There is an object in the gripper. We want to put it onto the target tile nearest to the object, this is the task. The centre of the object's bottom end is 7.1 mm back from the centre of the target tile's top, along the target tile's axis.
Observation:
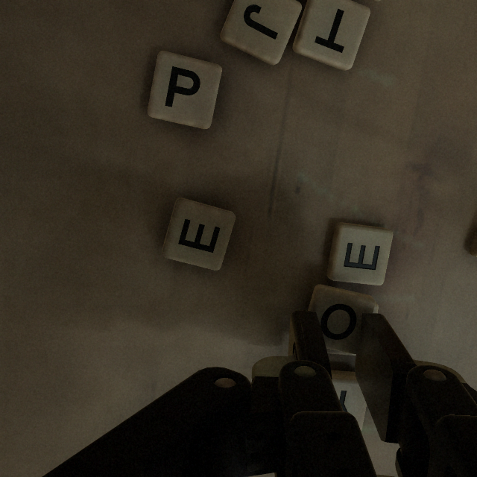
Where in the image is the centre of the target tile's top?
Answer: (348, 328)
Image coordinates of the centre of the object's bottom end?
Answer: (336, 317)
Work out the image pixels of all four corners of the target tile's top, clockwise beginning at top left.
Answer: (325, 298), (380, 303), (370, 357), (316, 353)
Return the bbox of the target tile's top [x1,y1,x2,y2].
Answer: [316, 298, 380, 357]
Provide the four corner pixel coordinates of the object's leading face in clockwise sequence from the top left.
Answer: (315, 282), (373, 295), (356, 350), (299, 338)
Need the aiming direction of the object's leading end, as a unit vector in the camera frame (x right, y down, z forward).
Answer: [-0.04, -0.25, 0.97]
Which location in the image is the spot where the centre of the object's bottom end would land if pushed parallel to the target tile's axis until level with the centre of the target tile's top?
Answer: (329, 310)
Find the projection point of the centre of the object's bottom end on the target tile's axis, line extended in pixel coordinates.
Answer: (356, 336)
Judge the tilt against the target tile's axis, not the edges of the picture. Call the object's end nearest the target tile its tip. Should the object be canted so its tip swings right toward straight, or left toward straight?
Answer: Left
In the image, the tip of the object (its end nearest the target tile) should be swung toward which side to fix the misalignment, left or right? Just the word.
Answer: left
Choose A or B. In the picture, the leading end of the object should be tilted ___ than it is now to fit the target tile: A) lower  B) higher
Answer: A
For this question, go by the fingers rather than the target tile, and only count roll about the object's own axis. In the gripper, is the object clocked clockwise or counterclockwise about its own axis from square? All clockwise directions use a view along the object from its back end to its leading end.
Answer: Clockwise
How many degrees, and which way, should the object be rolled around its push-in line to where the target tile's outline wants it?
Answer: 5° counterclockwise.
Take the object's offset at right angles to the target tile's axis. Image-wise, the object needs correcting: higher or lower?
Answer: Lower
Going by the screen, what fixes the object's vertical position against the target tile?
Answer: Bring it lower
